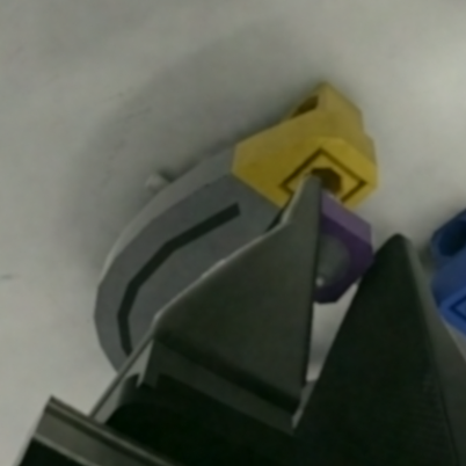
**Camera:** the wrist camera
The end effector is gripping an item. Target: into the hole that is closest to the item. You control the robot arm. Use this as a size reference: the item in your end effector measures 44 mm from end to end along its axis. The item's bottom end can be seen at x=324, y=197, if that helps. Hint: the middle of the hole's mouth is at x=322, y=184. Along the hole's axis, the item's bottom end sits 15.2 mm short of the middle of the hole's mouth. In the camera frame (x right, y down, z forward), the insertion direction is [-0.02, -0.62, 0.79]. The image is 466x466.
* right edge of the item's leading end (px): x=335, y=197
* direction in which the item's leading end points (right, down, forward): [0.03, -0.44, 0.90]
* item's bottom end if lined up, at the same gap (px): x=322, y=216
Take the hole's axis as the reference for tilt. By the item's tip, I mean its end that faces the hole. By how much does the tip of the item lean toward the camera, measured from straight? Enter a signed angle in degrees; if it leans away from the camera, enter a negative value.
-12°
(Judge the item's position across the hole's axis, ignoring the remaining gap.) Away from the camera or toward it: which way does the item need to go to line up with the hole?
away
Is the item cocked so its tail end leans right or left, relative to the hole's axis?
left
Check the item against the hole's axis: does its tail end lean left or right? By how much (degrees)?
3 degrees left
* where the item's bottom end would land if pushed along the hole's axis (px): x=323, y=166
